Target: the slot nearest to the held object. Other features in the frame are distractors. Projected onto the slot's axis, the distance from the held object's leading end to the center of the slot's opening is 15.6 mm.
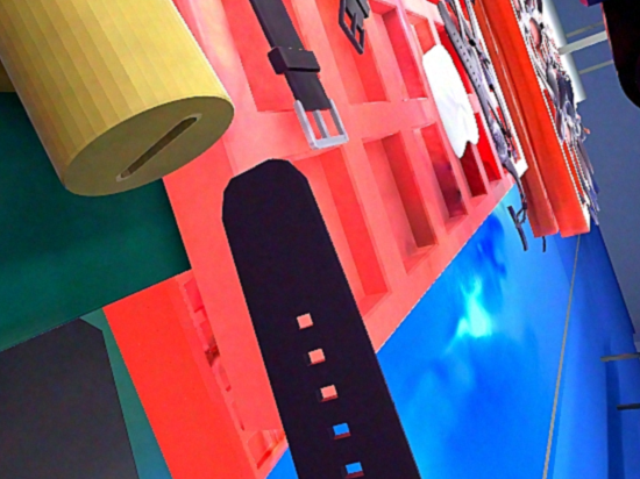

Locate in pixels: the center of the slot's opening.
[155, 148]
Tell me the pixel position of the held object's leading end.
[252, 169]
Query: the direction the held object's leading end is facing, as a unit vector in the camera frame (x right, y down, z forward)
[-0.35, -0.91, 0.25]
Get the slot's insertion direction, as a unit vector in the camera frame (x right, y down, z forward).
[-0.53, -0.82, 0.21]
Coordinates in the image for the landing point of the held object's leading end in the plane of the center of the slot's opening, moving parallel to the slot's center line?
[214, 104]
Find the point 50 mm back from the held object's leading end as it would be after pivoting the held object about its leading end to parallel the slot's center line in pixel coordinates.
[392, 406]
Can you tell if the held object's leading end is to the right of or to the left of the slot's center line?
right
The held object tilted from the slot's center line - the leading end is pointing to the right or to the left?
right
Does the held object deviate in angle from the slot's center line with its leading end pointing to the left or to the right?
right
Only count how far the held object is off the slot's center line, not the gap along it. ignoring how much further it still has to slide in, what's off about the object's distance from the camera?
it's too close
